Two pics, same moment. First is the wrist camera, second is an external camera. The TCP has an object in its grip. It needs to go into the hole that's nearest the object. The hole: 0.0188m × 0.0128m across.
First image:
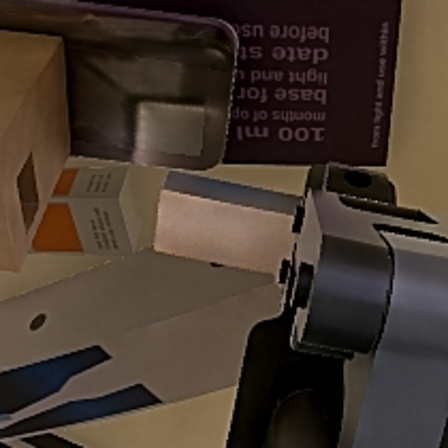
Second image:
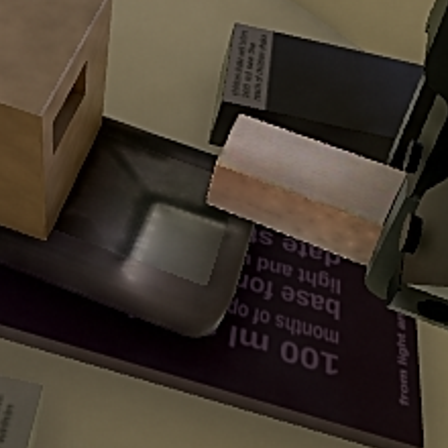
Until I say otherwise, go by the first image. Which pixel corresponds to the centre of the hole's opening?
(28, 193)
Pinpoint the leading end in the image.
(160, 209)
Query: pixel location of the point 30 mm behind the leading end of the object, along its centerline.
(277, 233)
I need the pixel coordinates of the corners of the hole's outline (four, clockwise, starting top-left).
(31, 149), (39, 205), (26, 236), (16, 179)
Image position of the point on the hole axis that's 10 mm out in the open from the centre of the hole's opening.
(64, 198)
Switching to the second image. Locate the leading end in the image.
(222, 156)
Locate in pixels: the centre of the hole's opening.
(70, 107)
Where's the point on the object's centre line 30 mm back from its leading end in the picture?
(359, 208)
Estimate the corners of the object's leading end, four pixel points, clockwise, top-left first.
(239, 112), (228, 150), (204, 204), (215, 163)
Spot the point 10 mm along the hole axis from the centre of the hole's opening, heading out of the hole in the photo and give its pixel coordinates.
(111, 121)
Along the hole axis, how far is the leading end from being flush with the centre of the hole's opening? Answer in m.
0.0356 m
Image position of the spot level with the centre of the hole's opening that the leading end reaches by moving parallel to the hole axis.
(70, 106)
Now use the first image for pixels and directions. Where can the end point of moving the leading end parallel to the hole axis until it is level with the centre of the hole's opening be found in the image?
(28, 193)
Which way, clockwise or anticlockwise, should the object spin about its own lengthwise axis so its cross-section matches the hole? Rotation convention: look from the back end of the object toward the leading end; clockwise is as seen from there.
anticlockwise
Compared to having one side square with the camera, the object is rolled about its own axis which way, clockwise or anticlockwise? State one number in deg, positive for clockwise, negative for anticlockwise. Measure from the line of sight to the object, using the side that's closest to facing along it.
-29.2
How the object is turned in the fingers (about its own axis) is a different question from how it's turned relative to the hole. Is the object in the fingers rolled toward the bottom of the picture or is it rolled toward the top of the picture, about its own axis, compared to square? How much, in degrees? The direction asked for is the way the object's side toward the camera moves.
up, 9.6 deg
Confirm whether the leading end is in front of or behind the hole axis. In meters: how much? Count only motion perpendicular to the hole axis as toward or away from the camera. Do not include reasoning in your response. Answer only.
in front, 0.0003 m
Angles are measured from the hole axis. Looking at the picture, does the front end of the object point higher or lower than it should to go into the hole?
higher
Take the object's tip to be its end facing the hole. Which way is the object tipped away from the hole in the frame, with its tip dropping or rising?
rising
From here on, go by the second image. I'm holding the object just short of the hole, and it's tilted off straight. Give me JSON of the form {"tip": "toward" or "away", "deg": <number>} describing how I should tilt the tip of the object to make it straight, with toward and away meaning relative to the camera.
{"tip": "toward", "deg": 6.3}
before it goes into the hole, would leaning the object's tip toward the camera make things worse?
no
